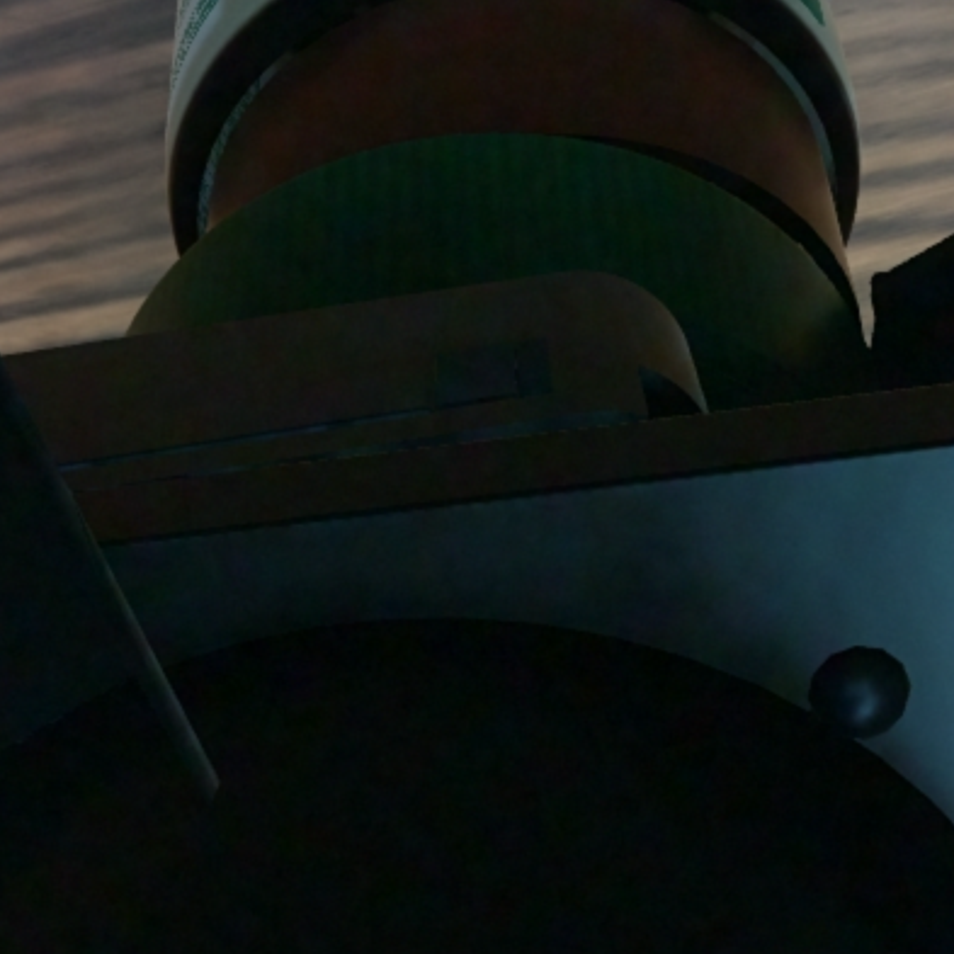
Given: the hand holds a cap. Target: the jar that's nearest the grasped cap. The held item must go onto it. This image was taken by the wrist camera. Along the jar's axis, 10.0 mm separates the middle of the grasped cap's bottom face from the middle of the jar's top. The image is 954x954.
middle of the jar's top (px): x=534, y=393
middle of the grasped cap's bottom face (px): x=494, y=485
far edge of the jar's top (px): x=548, y=594
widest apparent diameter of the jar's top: 661 px
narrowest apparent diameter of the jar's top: 451 px
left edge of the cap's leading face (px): x=102, y=514
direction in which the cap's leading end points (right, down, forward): [-0.05, -0.62, 0.78]
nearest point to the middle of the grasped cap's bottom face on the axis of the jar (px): x=542, y=477
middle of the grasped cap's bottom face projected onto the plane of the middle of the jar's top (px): x=488, y=400

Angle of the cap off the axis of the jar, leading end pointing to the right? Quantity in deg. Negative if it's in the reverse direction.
1

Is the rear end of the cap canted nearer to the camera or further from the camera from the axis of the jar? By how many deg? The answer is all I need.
12 deg nearer

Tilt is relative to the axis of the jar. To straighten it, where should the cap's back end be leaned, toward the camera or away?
It should be leaned away from the camera.

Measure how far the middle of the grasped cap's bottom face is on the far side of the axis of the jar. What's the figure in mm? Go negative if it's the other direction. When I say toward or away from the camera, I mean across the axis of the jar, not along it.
0
